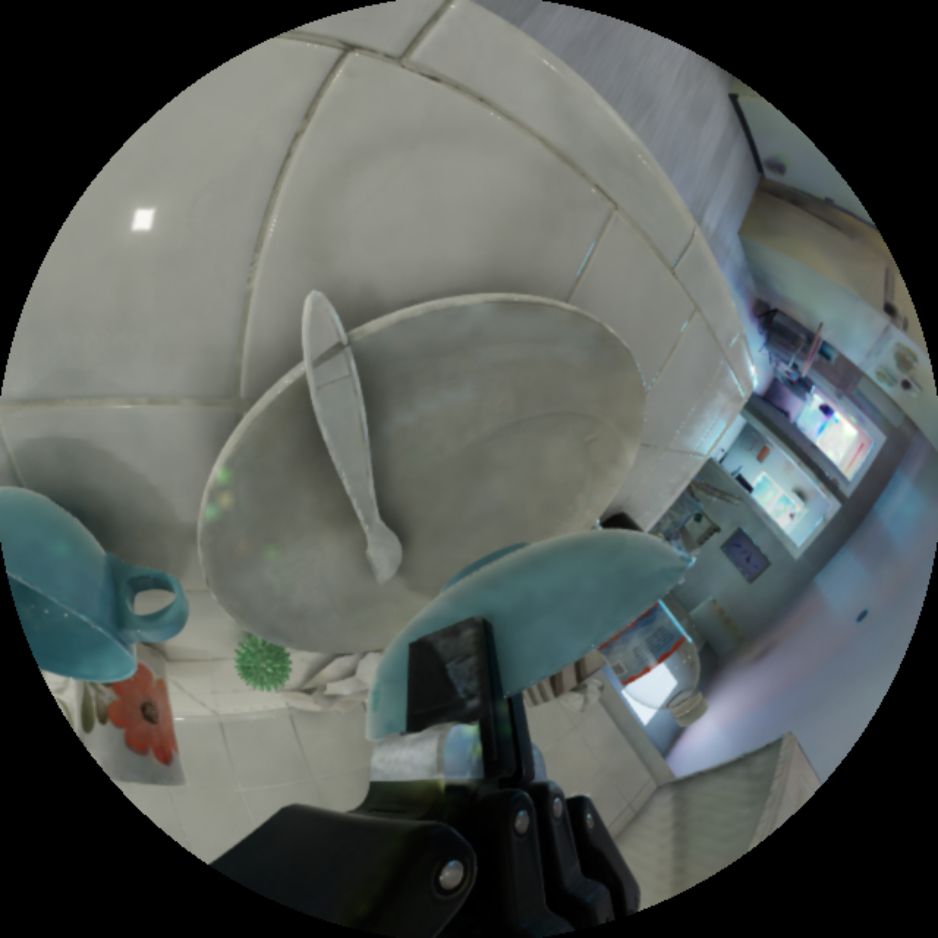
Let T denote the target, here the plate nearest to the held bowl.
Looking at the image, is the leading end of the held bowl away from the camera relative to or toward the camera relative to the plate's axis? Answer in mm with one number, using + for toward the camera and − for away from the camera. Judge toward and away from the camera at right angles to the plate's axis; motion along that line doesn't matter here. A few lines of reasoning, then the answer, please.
Leading end at (489, 573), plate at (467, 549)
Gap along the axis ≈ 14.3 mm
Pushed straight in, it lands at (474, 548)
Its miss has a component of 3.0 px away from the camera
Scale that way ≈ 0.95 px/mm
Offset = 3.0 / 0.95 = 3.2 mm
So: -3.2
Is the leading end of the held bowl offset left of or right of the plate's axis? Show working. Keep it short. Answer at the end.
Leading end at (489, 573), plate at (467, 549)
Gap along the axis ≈ 14.3 mm
Pushed straight in, it lands at (474, 548)
Its miss has a component of 7.0 px right
Scale that way ≈ 2.18 px/mm
Offset = 7.0 / 2.18 = 3.2 mm
So: Right
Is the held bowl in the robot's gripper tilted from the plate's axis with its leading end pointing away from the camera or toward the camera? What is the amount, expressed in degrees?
5° toward
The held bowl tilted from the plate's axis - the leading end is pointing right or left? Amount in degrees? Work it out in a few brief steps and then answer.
Leading end at (489, 573)
30 mm back along its center line: (522, 631)
If it were straight, that would be at (524, 629)
The difference has a component of 2.8 px left
At about 2.43 px/mm, that's 2.8 / 2.43 = 1.2 mm
Its tail end leans asin(1.2 / 30) = 2° that way, so its leading end points right
So: 2° right
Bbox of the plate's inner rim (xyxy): [209, 307, 642, 649]
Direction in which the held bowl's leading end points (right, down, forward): [-0.44, -0.71, 0.55]
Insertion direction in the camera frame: [-0.45, -0.65, 0.61]
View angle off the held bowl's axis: 74°
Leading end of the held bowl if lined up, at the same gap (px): (482, 574)
